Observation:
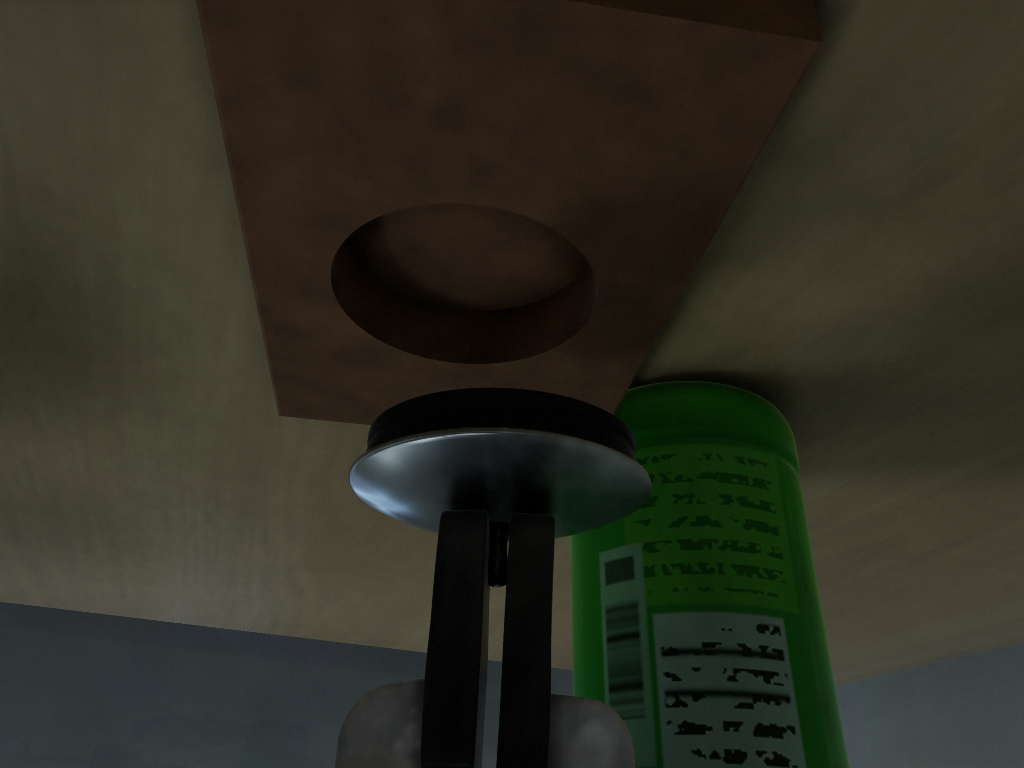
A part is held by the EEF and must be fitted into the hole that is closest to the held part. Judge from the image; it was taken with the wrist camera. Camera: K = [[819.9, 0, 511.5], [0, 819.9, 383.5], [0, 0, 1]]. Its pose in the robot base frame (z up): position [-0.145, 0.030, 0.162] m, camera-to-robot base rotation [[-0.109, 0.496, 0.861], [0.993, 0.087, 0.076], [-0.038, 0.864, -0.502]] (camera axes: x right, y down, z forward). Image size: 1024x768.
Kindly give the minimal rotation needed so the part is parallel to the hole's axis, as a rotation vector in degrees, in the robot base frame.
[1, -3, 0]
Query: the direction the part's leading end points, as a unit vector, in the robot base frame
[-0.06, -0.01, -1.00]
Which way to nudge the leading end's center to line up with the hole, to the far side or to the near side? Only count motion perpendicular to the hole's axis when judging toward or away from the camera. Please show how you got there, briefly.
Leading end at (501, 445), hole at (464, 294)
Gap along the axis ≈ 34.1 mm
Pushed straight in, it lands at (509, 287)
Its miss has a component of 10.0 px to the near side
Scale that way ≈ 3.05 px/mm
Offset = 10.0 / 3.05 = 3.3 mm
=> far side
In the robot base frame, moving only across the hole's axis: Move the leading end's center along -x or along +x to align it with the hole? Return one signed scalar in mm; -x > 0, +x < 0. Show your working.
Move right ≈ -8.7 mm, along [-0.04, 1.00, 0.00]
Move to the far side ≈ 3.3 mm, along [1.00, 0.04, 0.00]
x: -8.7 × -0.04 + 3.3 × 1.0 = 3.6 mm
=> -3.6
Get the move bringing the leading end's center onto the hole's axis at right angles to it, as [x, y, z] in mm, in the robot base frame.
[3.7, -8.5, 0.0]
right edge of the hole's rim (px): (595, 303)
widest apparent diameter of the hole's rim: 267 px
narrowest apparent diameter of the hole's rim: 159 px
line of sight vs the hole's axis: 54°
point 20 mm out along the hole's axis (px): (457, 381)
